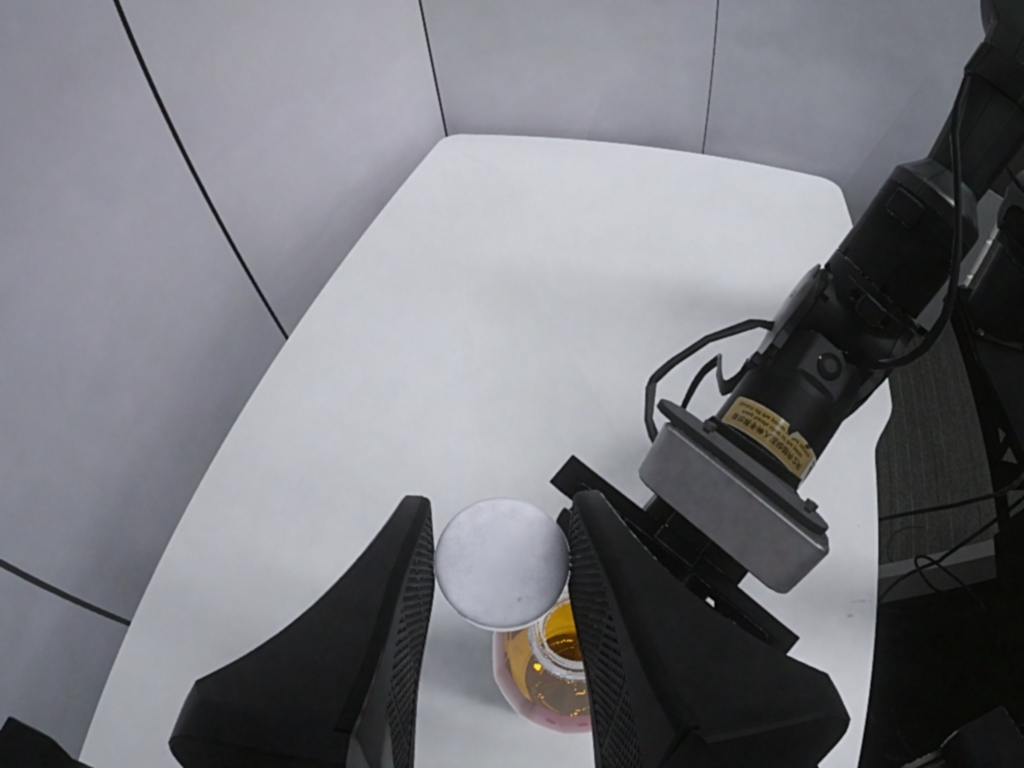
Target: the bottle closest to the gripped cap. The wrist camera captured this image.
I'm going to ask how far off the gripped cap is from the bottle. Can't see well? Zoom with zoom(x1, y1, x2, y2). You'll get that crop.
zoom(280, 378, 670, 768)
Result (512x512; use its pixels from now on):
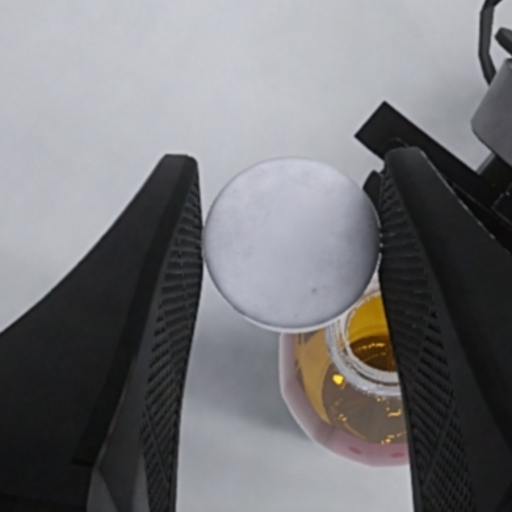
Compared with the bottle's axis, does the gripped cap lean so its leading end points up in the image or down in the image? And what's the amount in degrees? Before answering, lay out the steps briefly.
Leading end at [292, 251]
10 mm back along its center line: [291, 242]
If it were straight, that would be at [285, 235]
The difference has a component of 6.1 px down in the image
At about 5.54 px/mm, that's 6.1 / 5.54 = 1.1 mm
Its top leans asin(1.1 / 10) = 6° that way, so its leading end points up in the image
So: up, 6 degrees
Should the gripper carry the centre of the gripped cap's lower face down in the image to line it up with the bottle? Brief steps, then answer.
Leading end at [292, 251], bottle at [393, 321]
Gap along the axis ≈ 18.0 mm
Pushed straight on, it lands at [303, 275]
Its miss has a component of 49.0 px up in the image
Scale that way ≈ 4.68 px/mm
Offset = 49.0 / 4.68 = 10.5 mm
So: yes
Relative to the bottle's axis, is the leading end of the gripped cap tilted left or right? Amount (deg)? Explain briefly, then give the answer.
Leading end at [292, 251]
10 mm back along its center line: [291, 242]
If it were straight, that would be at [285, 235]
The difference has a component of 6.0 px right
At about 5.87 px/mm, that's 6.0 / 5.87 = 1.0 mm
Its top leans asin(1.0 / 10) = 6° that way, so its leading end points left
So: left, 6 degrees
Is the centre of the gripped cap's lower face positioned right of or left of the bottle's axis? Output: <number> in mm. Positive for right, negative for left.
-18.1
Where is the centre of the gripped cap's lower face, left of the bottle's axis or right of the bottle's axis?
left
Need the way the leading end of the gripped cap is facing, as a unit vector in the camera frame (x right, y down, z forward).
[0.00, 0.50, 0.86]
